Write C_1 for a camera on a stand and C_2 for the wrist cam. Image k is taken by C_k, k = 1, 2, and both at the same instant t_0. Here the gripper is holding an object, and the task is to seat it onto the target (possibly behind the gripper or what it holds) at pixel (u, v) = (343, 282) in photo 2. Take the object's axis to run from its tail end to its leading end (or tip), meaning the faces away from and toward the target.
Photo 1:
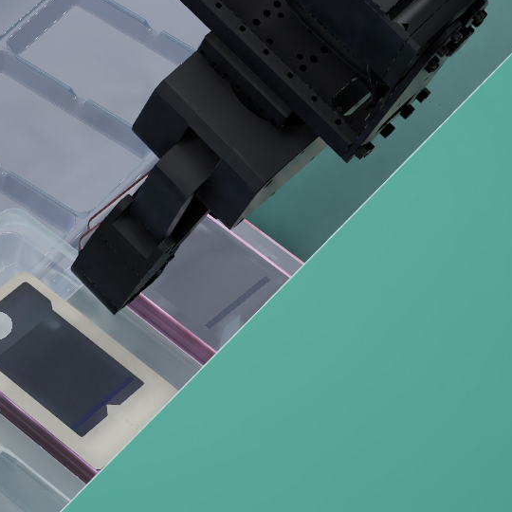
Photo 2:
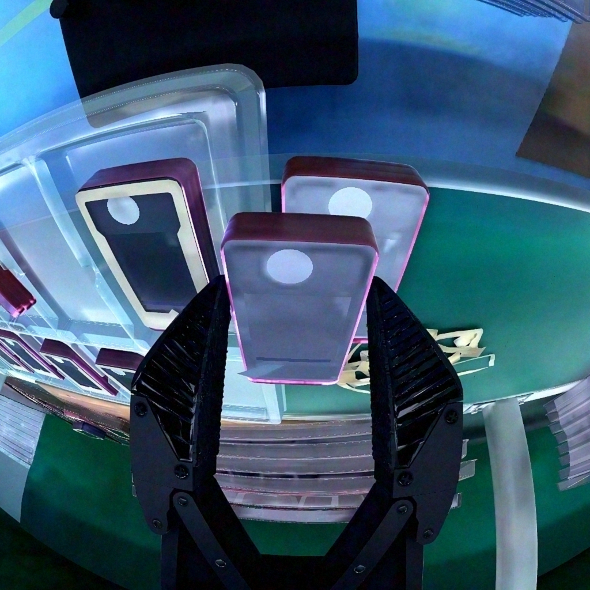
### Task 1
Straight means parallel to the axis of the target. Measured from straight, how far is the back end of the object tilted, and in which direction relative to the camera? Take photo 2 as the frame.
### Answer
2.1°, toward the camera

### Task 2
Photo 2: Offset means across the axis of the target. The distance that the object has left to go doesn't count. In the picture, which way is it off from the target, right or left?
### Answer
left

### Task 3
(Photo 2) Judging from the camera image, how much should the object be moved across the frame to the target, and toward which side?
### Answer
22 mm toward the right

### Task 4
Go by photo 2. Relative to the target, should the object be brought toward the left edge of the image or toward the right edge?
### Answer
It should be brought toward the right edge.

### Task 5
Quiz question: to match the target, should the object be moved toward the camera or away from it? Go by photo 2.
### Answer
Toward it
